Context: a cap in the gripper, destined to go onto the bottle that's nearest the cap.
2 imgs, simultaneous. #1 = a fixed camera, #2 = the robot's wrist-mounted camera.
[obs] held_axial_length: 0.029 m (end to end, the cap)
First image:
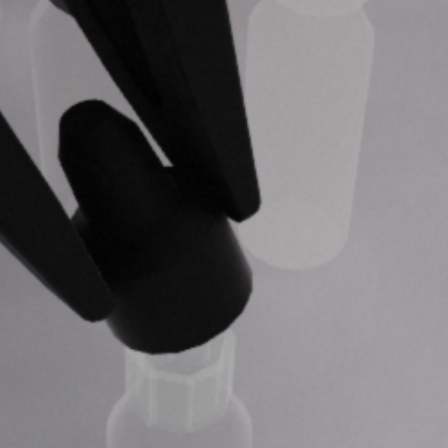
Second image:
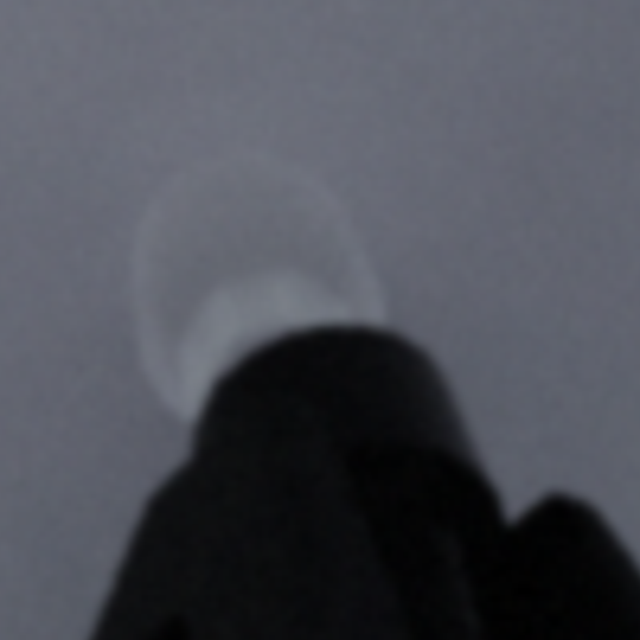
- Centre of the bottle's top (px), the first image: [181, 341]
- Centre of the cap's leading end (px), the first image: [180, 296]
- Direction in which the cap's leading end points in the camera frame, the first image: [0.15, 0.62, 0.77]
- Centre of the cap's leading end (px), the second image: [324, 434]
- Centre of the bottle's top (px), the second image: [280, 398]
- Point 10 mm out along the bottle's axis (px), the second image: [291, 441]
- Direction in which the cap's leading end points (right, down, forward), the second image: [-0.23, -0.57, 0.79]
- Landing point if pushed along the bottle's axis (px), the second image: [309, 386]
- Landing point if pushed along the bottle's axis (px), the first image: [180, 355]
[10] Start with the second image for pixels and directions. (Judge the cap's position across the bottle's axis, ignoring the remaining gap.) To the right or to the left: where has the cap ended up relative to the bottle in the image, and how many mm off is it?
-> To the right, 2.3 mm
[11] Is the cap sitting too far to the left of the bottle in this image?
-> No
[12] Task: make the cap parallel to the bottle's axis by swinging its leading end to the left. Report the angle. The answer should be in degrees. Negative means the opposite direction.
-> -1
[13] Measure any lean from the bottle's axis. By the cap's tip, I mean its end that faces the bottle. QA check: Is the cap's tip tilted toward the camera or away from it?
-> The tip is tilted 20° toward the camera.
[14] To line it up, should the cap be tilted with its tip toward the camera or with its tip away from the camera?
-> Tilt it 20° with its tip away from the camera.
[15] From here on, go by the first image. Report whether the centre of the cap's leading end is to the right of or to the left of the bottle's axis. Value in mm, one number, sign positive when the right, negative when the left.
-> -0.2
